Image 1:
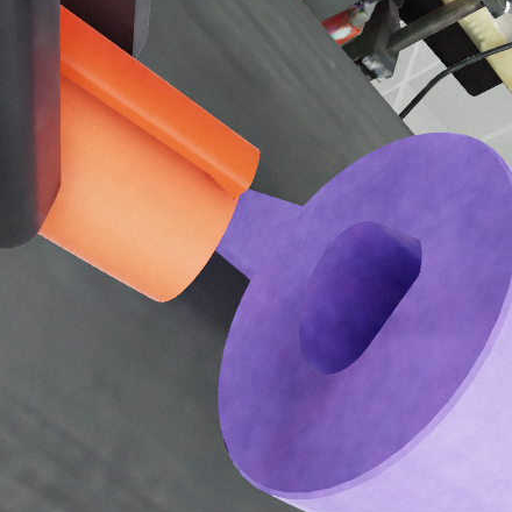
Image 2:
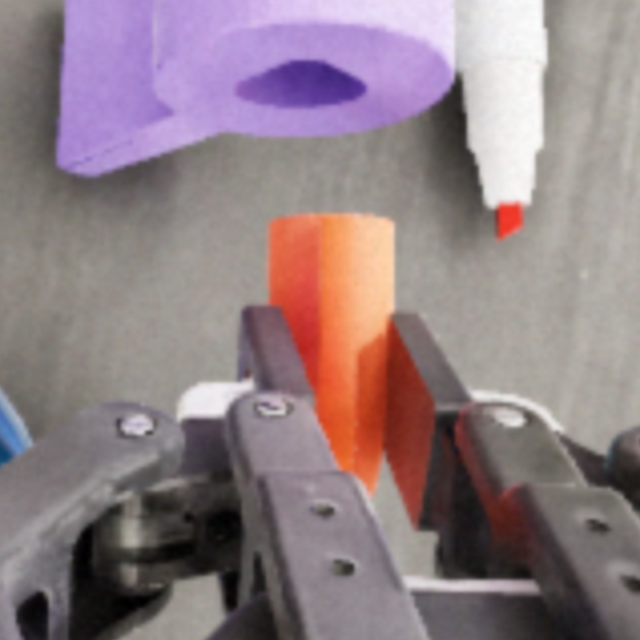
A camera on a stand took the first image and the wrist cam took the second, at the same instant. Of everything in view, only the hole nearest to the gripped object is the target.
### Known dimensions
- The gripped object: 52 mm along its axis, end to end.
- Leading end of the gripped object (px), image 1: (203, 216)
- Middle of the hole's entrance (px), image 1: (351, 289)
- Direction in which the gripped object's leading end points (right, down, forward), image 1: [0.70, 0.56, 0.45]
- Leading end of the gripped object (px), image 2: (331, 222)
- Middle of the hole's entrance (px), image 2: (300, 88)
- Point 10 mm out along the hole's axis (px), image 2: (299, 138)
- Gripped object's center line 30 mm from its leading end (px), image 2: (329, 387)
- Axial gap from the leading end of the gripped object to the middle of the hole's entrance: 26.4 mm
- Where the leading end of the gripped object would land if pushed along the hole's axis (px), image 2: (331, 86)
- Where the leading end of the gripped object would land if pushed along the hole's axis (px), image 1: (353, 321)
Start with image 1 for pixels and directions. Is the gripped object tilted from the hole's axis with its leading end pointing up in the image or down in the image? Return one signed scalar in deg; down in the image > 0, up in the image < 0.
-1.9
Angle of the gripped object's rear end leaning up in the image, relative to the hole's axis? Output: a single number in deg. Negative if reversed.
-1.9
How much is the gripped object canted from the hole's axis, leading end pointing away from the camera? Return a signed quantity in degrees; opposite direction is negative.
-2.5
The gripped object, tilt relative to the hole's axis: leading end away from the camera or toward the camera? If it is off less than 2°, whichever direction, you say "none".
Toward
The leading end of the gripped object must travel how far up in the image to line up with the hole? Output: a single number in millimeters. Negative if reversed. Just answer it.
+3.4
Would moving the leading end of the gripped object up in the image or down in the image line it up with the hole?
Up
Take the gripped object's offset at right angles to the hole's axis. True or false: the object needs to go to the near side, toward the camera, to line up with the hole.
False
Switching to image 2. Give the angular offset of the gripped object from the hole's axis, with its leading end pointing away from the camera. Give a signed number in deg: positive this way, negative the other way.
-3.1
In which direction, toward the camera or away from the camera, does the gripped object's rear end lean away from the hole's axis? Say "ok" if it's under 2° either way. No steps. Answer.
Away
